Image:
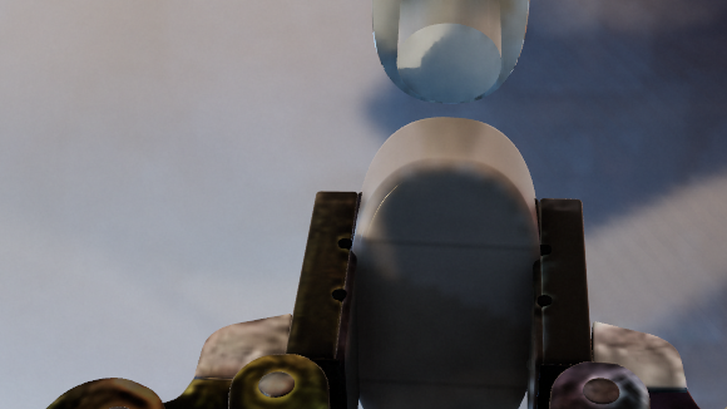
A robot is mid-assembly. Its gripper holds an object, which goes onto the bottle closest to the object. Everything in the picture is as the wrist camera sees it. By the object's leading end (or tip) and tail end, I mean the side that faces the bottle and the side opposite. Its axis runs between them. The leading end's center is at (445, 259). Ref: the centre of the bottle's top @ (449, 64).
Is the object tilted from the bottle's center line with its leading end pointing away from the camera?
Yes
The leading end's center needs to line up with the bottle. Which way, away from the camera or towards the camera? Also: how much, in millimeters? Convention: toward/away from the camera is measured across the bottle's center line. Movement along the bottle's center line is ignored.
3.5 mm towards
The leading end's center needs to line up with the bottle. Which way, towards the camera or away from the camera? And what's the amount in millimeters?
3.5 mm towards
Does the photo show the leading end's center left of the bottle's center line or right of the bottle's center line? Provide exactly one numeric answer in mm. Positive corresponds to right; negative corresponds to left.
0.4
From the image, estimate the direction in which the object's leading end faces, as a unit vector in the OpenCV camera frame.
[0.02, -0.38, 0.93]
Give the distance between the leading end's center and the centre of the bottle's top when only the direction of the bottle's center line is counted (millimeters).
40.9
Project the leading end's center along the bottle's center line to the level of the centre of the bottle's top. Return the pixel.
(451, 79)
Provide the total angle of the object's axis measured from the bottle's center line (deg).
27
